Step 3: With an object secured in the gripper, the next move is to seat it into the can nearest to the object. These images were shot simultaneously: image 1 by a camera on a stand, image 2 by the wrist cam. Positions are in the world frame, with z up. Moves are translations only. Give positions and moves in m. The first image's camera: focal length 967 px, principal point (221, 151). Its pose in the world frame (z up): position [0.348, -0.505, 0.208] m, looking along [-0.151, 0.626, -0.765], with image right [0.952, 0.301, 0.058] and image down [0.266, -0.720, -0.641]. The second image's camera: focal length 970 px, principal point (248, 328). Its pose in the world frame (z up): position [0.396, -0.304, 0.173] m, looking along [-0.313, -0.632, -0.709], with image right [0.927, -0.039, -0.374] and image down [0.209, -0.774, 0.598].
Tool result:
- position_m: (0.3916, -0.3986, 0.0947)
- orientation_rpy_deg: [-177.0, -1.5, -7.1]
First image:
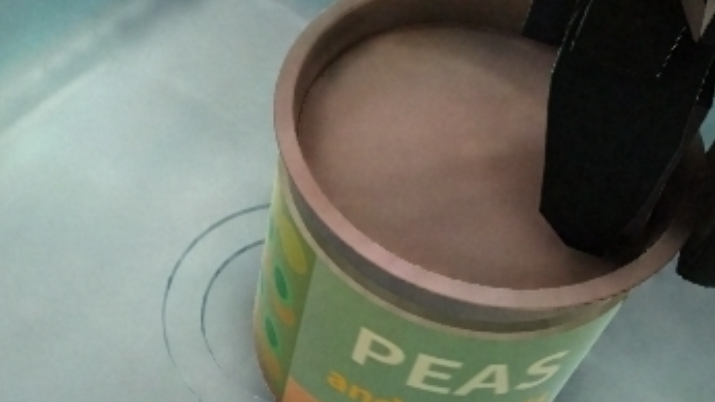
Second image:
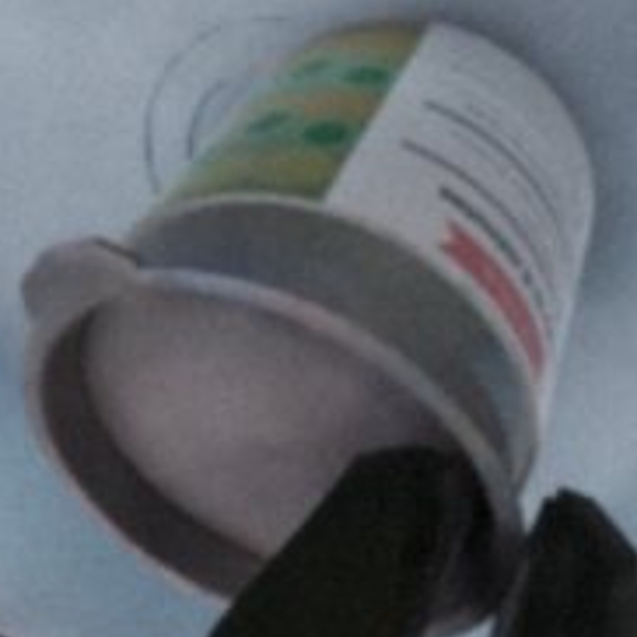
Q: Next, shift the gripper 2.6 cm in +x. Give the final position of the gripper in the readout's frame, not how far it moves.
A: (0.4176, -0.3986, 0.0947)
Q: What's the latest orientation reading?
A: [-177.0, -1.5, -7.1]
